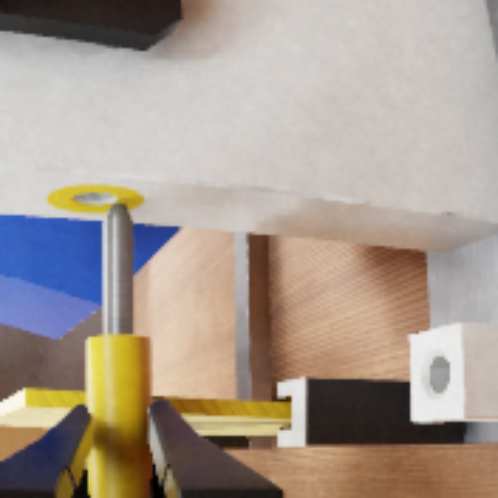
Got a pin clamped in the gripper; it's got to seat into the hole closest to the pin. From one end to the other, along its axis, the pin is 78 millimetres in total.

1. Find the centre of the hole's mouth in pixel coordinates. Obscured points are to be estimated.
[95, 199]
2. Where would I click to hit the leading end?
[118, 204]
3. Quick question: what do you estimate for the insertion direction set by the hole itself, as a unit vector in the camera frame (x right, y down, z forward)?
[0.02, -0.99, 0.14]
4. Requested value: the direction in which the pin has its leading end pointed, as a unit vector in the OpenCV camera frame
[0.01, -0.99, 0.15]
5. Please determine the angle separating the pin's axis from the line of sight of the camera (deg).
72
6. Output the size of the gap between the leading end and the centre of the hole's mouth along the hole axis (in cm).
0.1
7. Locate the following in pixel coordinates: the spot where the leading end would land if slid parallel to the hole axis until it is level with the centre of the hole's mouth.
[118, 201]
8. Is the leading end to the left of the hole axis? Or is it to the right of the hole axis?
Right
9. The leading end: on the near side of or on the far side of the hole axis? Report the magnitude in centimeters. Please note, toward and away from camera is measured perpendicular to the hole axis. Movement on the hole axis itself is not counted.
Can't tell exactly from this view: probably between 0.6 cm to the near side and 0.5 cm to the far side. I'd look again from closer, or from another side.
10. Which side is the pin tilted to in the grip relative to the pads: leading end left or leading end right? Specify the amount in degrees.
0°
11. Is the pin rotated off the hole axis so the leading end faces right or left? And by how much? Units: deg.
1° left
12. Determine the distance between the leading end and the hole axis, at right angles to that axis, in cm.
0.6
